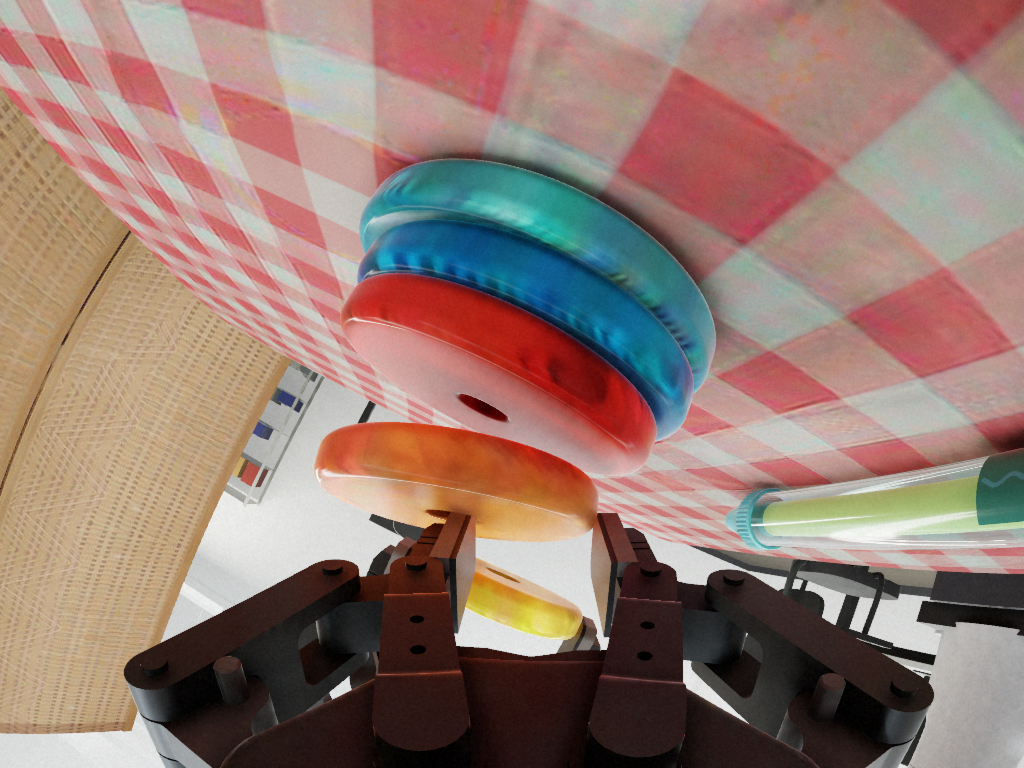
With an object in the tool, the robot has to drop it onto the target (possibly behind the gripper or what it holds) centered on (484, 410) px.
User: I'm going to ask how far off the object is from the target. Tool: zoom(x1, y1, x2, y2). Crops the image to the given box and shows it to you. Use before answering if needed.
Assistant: zoom(270, 200, 750, 680)
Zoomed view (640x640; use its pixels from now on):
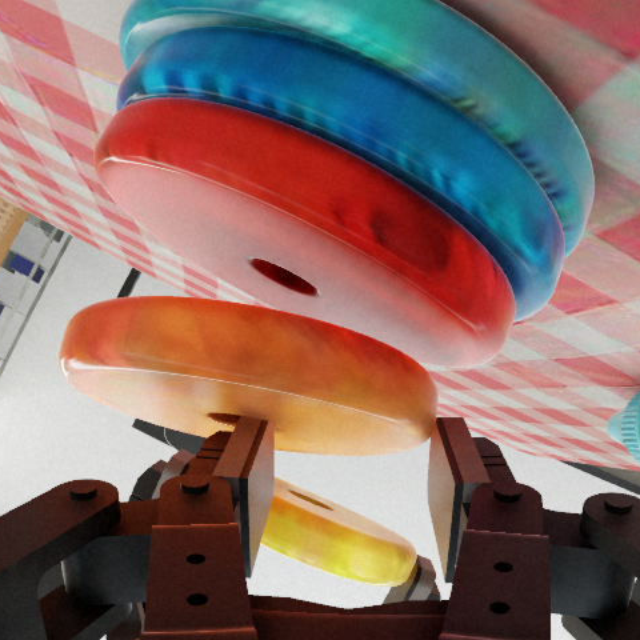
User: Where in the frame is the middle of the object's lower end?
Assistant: [252, 361]
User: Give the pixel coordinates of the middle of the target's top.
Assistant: [286, 281]
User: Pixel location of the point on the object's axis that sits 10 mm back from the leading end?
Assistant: [244, 402]
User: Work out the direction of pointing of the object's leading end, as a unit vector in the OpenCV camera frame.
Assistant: [0.14, -0.89, 0.42]
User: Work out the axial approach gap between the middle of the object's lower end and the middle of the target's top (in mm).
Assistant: 18.2
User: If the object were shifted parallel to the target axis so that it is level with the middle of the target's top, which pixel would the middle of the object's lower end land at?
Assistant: [285, 293]
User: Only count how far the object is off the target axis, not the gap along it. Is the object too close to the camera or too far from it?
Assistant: Too far
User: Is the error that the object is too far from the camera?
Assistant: Yes
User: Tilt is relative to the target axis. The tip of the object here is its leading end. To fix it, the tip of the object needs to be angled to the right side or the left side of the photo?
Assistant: It needs to be angled to the right side.
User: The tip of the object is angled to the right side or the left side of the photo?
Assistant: It is angled to the left side.
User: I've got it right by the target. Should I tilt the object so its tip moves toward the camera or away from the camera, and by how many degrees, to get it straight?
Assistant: Tip toward the camera, 11.2°
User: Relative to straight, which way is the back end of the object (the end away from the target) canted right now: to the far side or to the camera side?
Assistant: Camera side
